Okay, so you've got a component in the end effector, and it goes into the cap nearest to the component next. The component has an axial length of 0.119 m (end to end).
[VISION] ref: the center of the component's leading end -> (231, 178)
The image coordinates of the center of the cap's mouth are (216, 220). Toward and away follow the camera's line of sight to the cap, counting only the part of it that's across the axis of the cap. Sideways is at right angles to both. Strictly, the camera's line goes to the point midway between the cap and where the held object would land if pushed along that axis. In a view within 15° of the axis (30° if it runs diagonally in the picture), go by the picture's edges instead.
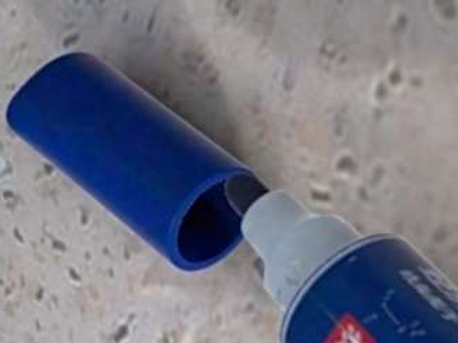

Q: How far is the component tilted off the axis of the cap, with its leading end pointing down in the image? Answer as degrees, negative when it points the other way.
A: -7
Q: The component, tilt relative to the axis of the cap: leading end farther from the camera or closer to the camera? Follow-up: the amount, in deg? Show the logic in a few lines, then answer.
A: If it were straight, the component would be seen about 55° from end-on
It's seen about 51° from end-on
Its tail end leans 55 - 51 = 4° closer to the camera, so its leading end points farther from the camera
Final answer: 4° farther
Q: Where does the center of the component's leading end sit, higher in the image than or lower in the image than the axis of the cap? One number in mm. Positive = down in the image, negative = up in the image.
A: -5.3
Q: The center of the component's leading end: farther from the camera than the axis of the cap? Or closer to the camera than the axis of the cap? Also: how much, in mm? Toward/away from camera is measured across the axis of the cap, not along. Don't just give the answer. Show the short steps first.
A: Leading end at (231, 178), cap at (216, 220)
Gap along the axis ≈ 3.8 mm
Pushed straight in, it lands at (211, 162)
Its miss has a component of 40.6 px closer to the camera
Scale that way ≈ 4.74 px/mm
Offset = 40.6 / 4.74 = 8.6 mm
Final answer: 8.6 mm closer
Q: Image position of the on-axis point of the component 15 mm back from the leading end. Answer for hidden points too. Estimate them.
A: (303, 252)
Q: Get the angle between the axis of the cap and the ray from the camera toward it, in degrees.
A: 56
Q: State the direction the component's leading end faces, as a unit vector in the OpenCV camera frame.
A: [-0.63, -0.60, 0.50]
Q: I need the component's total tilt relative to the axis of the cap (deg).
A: 8
